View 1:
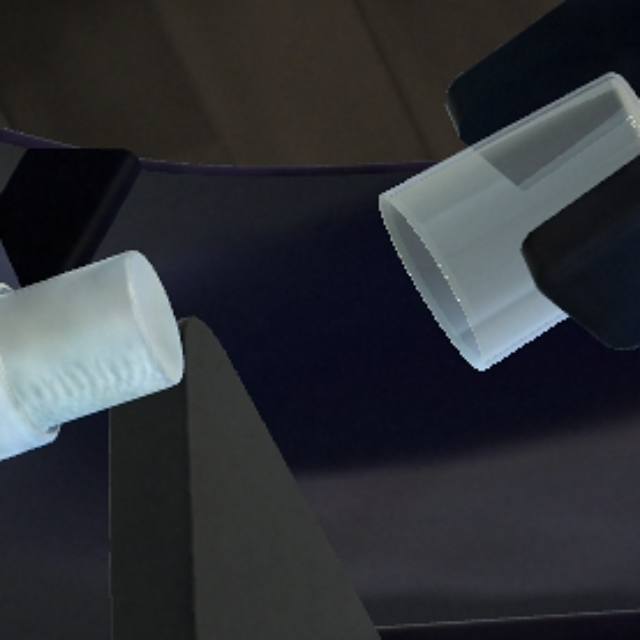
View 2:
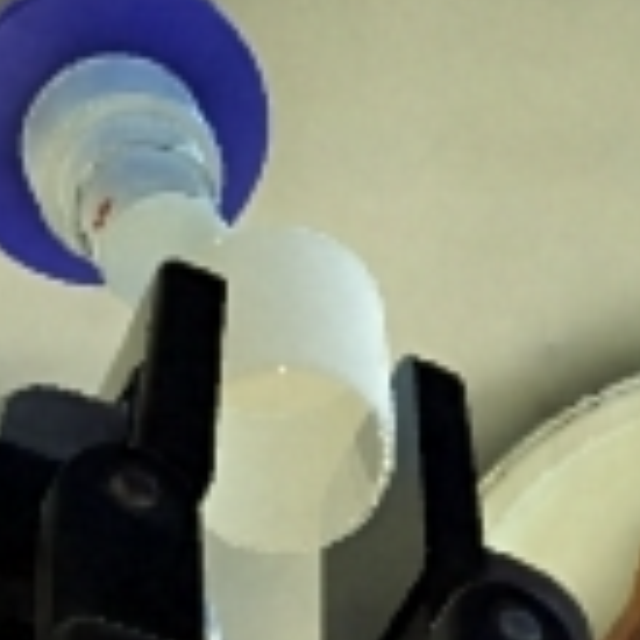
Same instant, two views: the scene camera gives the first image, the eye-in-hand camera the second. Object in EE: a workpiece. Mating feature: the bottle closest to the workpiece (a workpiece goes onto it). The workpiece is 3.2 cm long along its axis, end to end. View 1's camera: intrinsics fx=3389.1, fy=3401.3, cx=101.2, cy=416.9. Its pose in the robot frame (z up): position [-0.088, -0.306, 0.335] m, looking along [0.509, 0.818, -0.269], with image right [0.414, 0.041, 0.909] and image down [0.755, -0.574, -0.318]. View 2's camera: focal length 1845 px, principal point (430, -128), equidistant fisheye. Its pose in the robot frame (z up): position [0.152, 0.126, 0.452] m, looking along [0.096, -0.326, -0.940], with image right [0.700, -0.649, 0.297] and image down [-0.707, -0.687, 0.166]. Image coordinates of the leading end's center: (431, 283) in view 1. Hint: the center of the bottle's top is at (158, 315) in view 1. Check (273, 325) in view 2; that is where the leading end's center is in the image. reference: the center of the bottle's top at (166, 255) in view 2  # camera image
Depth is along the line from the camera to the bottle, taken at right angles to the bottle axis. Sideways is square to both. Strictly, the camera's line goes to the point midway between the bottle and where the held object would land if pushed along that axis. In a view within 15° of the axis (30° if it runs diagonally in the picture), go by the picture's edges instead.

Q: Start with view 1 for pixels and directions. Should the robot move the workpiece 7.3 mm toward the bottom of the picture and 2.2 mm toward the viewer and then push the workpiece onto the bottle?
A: Not yet. That move goes the wrong way. Tilt the workpiece's tail end 11° toward the bottom of the picture, pivoting on its leading end. Move the workpiece 7.3 mm toward the top of the picture and 2.2 mm toward the viewer. Then slide it straight on.
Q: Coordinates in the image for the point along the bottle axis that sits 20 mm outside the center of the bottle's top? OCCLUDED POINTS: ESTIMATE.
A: (310, 261)
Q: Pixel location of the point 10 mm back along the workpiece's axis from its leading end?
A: (503, 240)
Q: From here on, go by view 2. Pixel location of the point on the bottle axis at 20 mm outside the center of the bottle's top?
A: (195, 317)
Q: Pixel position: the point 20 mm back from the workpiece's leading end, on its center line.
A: (280, 408)
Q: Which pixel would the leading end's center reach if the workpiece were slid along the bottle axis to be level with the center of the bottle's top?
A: (217, 224)
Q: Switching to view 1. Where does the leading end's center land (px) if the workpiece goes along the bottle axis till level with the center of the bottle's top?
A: (182, 370)
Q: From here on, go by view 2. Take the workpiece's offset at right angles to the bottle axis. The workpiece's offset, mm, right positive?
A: 7.6 mm
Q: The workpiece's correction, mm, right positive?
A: -7.6 mm
